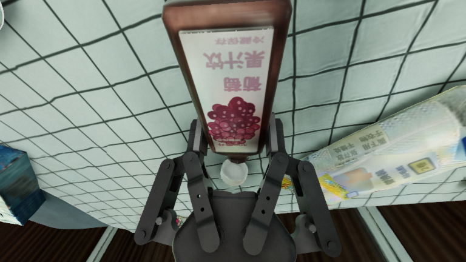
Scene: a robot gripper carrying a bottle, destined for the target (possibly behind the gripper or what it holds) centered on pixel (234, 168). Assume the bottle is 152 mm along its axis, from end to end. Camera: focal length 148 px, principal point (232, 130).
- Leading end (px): (238, 152)
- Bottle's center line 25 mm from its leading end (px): (237, 141)
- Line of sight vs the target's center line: 36.7°
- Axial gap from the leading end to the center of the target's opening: 29.9 mm
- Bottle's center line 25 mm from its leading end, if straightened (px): (242, 138)
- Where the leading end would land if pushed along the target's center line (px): (234, 166)

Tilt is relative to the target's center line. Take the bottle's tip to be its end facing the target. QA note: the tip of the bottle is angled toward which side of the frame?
Right

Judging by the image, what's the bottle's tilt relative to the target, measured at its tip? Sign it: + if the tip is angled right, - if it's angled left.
9.3°

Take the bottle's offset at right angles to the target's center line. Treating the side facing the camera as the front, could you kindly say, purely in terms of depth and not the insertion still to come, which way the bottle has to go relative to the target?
Toward the front

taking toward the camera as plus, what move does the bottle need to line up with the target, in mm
+2.9 mm

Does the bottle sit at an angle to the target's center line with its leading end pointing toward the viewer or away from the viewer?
Away
